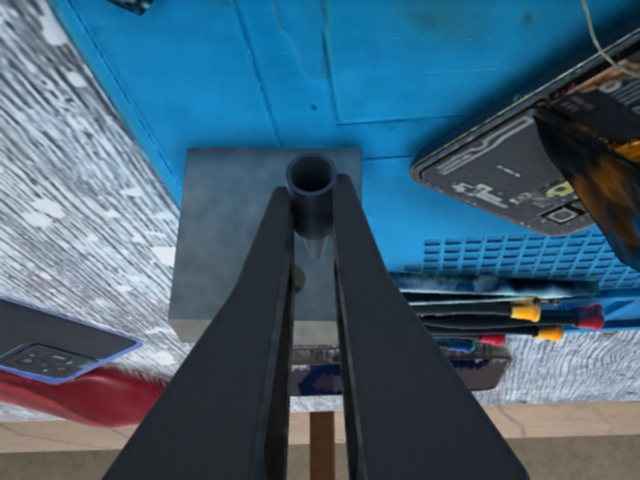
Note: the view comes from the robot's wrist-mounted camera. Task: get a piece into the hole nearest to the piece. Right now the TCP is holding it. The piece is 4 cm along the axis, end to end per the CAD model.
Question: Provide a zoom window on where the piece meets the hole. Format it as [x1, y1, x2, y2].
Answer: [230, 180, 410, 360]
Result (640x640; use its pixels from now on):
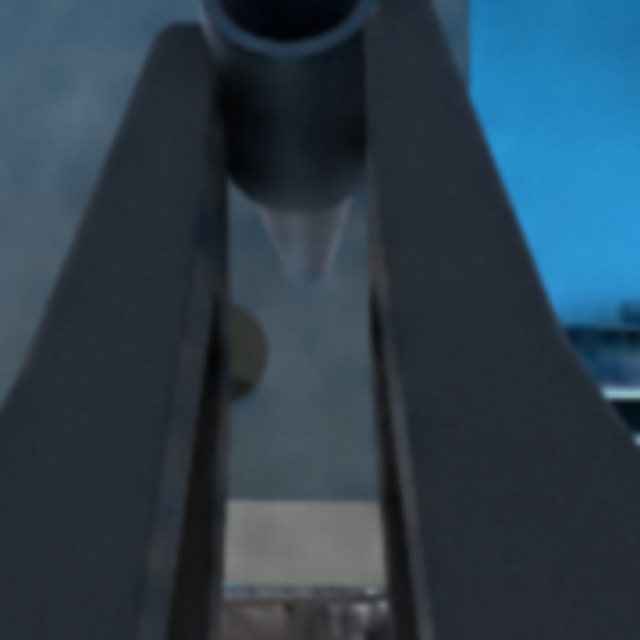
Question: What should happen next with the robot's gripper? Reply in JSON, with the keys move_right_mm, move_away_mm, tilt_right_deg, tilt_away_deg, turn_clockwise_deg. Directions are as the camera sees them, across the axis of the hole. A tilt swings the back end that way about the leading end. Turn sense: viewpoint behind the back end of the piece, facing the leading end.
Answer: {"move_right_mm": -8.1, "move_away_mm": 4.6, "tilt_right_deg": 0, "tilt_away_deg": 0, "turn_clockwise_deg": 0}
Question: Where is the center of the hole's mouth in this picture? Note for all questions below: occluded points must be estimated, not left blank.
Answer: (206,353)
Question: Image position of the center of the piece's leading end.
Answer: (308,269)
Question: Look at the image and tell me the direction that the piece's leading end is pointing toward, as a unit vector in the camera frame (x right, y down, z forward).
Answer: [0.01, 0.43, 0.90]
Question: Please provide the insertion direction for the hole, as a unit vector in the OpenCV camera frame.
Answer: [0.02, 0.43, 0.90]
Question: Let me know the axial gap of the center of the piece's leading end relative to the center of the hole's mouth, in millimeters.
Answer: 24.2 mm
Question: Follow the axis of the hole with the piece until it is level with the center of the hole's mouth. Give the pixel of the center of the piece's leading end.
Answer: (315,395)
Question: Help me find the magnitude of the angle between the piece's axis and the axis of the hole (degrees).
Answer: 0.4°
